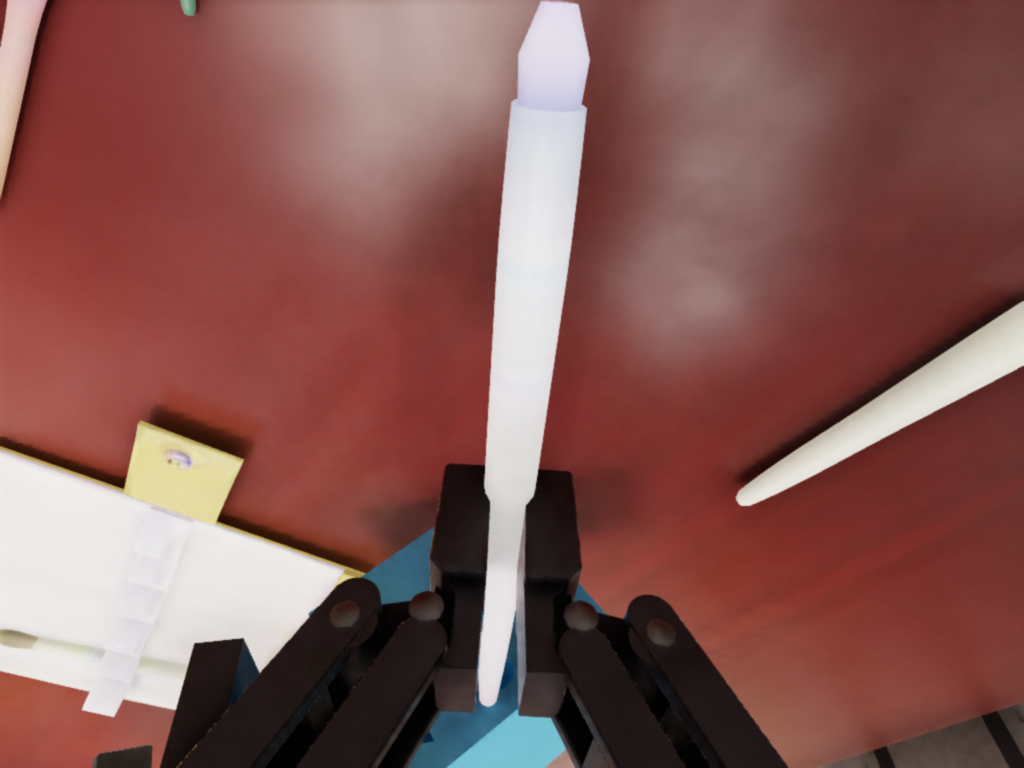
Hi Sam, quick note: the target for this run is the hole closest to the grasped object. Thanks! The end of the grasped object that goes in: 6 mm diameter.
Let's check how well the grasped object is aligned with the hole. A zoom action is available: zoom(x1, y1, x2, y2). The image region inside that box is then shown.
zoom(370, 608, 530, 768)
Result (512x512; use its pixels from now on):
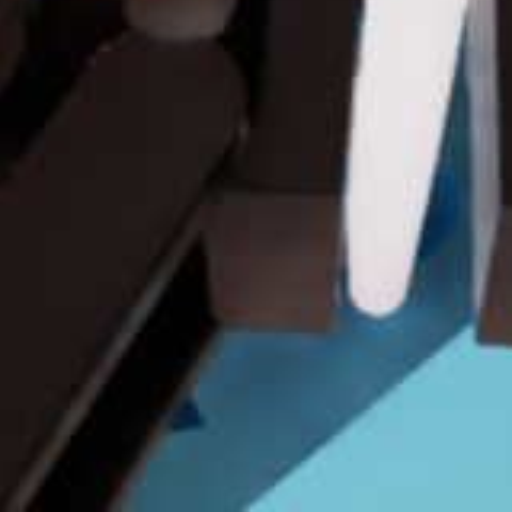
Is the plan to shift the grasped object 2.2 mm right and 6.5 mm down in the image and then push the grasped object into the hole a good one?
No. That move goes the wrong way. Tilt the grasped object's back end 20° left, pivoting on its leading end. Shift the grasped object 2.2 mm right and 6.5 mm up in the image. Then slide it straight in.
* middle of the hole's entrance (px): (408, 205)
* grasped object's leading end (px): (377, 292)
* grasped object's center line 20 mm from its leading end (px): (389, 177)
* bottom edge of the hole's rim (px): (407, 264)
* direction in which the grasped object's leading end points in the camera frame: [-0.07, 0.76, 0.65]
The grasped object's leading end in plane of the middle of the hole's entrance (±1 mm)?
yes
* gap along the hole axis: 0.4 mm
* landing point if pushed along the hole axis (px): (379, 294)
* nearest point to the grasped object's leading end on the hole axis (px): (406, 203)
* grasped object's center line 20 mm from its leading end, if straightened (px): (293, 174)
